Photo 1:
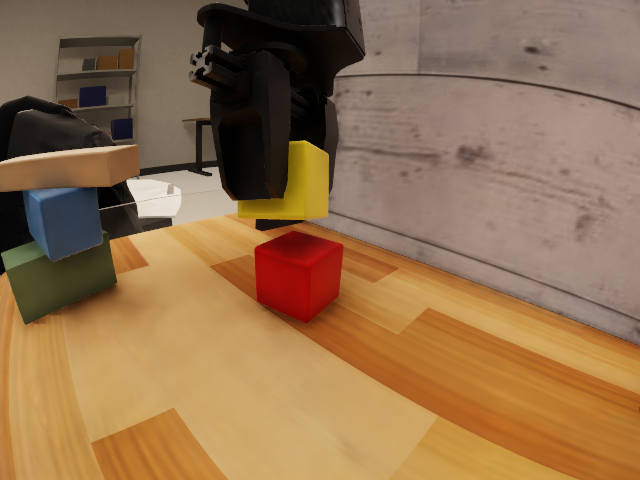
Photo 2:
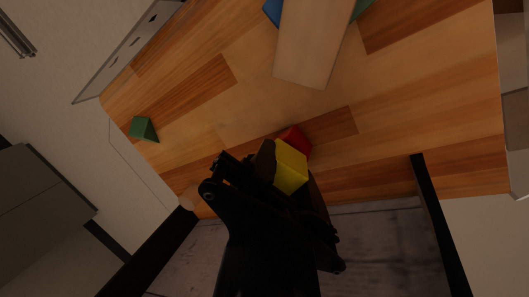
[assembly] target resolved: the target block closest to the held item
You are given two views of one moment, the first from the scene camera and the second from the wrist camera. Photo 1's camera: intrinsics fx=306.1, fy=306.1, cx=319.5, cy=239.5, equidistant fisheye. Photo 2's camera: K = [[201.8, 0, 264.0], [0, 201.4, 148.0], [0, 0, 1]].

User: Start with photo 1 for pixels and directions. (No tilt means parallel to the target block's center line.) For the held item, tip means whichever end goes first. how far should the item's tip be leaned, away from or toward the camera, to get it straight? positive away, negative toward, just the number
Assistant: +15°
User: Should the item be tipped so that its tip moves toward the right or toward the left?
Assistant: Its tip should move toward the left.
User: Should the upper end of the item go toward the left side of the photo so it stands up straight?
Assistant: No
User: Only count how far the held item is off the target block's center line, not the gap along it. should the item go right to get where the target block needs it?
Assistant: yes
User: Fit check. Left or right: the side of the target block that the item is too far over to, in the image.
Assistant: Left
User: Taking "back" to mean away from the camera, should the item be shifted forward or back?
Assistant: back
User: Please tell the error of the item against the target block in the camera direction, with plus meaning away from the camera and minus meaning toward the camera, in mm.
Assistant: -2 mm
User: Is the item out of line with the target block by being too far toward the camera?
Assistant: Yes
